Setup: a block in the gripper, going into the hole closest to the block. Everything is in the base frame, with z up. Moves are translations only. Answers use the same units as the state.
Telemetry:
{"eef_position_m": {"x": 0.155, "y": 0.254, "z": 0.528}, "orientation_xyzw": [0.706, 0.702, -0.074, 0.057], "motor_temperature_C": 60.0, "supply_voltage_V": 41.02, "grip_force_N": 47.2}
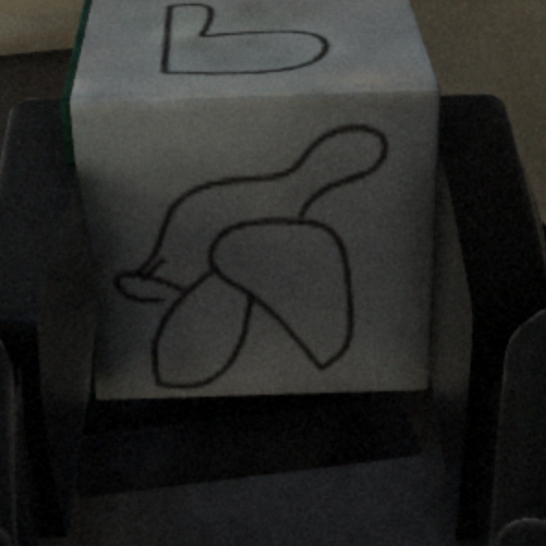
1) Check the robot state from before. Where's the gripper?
{"x": 0.155, "y": 0.254, "z": 0.528}
